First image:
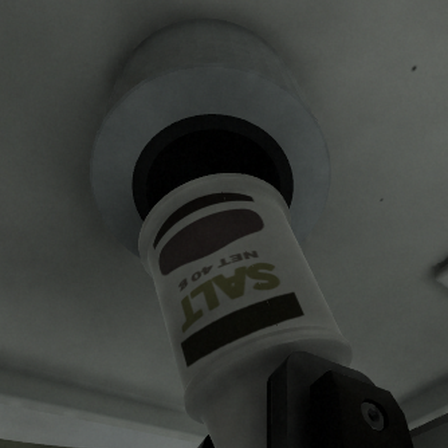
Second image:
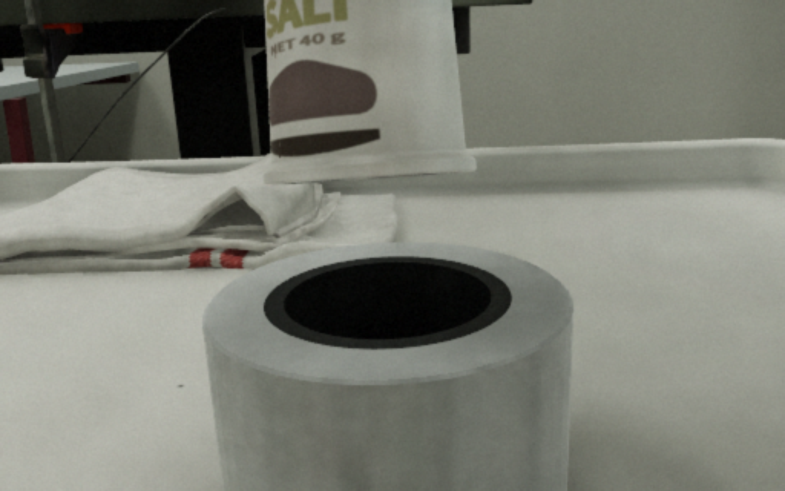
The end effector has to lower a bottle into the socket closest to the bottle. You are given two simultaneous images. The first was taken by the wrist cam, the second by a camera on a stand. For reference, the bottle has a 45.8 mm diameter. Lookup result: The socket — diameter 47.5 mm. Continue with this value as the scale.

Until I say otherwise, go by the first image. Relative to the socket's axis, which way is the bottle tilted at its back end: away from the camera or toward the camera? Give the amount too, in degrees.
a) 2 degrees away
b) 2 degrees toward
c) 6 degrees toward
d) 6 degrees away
d
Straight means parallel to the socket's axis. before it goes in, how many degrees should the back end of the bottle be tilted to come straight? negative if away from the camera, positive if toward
+6°
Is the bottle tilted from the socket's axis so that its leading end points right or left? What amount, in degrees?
12 degrees left
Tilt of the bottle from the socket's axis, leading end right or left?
Left
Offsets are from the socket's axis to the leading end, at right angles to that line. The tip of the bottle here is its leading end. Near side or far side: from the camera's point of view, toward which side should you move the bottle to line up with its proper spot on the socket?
Far side
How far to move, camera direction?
3.4 mm away from the camera.
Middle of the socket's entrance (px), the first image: [214, 196]
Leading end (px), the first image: [216, 238]
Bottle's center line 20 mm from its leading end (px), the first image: [235, 288]
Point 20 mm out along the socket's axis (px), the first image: [217, 230]
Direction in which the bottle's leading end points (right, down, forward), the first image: [-0.30, -0.77, 0.56]
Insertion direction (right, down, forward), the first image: [-0.10, -0.74, 0.67]
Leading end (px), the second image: [370, 178]
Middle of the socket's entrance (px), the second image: [387, 295]
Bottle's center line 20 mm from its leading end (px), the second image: [363, 85]
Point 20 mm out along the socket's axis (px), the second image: [383, 212]
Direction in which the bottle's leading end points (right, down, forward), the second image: [0.07, 0.99, 0.08]
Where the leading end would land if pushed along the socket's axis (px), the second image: [376, 299]
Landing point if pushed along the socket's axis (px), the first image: [212, 187]
